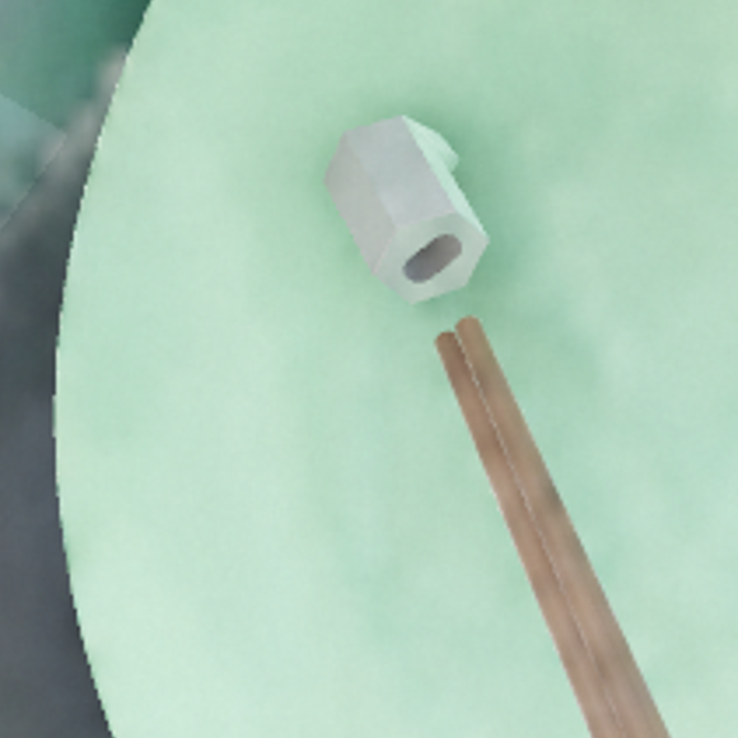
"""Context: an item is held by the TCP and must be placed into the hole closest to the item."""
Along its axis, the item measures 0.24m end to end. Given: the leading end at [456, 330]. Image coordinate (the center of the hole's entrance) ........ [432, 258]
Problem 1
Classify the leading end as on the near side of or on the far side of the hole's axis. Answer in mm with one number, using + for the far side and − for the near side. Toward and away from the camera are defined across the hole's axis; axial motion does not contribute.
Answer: -3.6

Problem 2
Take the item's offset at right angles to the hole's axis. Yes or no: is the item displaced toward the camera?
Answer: Yes

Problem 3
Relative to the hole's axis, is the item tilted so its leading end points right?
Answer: yes
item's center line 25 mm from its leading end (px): [511, 460]
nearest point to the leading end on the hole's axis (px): [476, 338]
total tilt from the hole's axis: 4°
